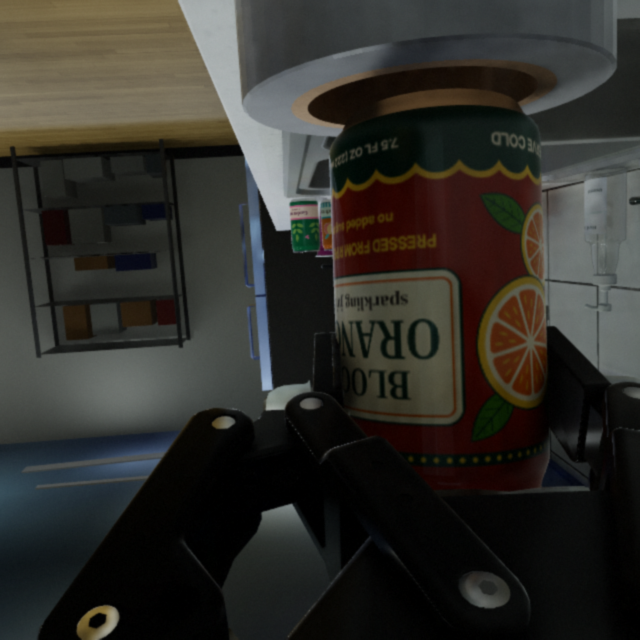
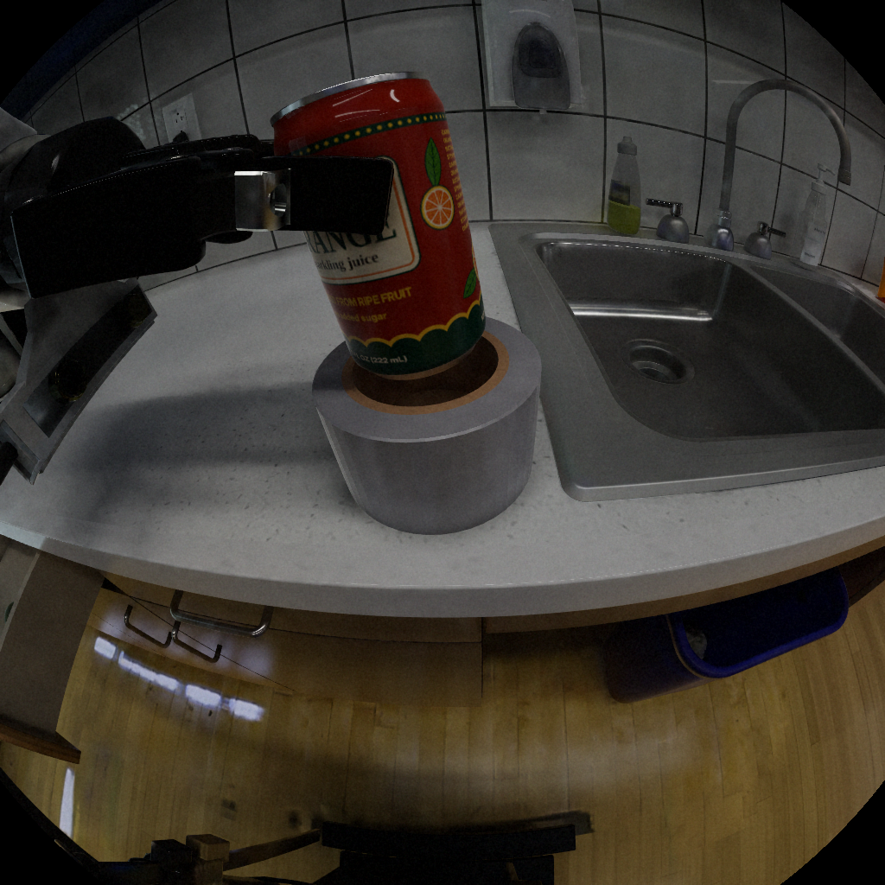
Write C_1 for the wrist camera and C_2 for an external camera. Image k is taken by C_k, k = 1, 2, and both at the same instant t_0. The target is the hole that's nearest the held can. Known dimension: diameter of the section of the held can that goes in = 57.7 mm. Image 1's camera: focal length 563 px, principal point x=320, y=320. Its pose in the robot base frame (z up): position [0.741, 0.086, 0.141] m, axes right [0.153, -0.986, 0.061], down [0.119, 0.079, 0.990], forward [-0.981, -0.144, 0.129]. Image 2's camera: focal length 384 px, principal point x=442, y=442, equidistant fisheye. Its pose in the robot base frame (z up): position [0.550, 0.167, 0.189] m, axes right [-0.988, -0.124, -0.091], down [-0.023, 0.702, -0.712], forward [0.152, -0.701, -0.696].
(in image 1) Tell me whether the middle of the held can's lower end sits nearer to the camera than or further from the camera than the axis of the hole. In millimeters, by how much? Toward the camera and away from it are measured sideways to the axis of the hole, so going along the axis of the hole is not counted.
0.0 mm
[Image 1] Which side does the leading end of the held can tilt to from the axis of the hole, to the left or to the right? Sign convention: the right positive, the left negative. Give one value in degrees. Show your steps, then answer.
Leading end at x=430, y=120
50 mm back along its center line: x=435, y=297
If it were straight, that would be at x=436, y=296
The difference has a component of 0.5 px to the left
At about 3.54 px/mm, that's 0.5 / 3.54 = 0.1 mm
Its tail end leans asin(0.1 / 50) = 0° that way
Final answer: 0
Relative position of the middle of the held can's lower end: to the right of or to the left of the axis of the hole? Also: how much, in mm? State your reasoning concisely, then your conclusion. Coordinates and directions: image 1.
Leading end at x=430, y=120, hole at x=418, y=102
Gap along the axis ≈ 5.4 mm
Pushed straight in, it lands at x=429, y=101
Its miss has a component of 10.5 px to the right
Scale that way ≈ 3.63 px/mm
Offset = 10.5 / 3.63 = 2.9 mm
Final answer: right, 2.9 mm
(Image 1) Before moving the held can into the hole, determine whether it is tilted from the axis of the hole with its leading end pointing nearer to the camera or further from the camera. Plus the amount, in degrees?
further, 7°
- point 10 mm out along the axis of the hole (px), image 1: x=420, y=138
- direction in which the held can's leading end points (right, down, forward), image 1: [-0.04, -1.00, -0.01]
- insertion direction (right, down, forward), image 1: [-0.06, -0.99, -0.13]
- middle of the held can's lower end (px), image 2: x=421, y=346
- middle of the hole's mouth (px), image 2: x=424, y=360
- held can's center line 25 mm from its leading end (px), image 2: x=406, y=294
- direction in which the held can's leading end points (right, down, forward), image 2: [0.21, 0.68, 0.70]
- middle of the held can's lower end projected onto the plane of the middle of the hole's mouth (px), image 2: x=422, y=356
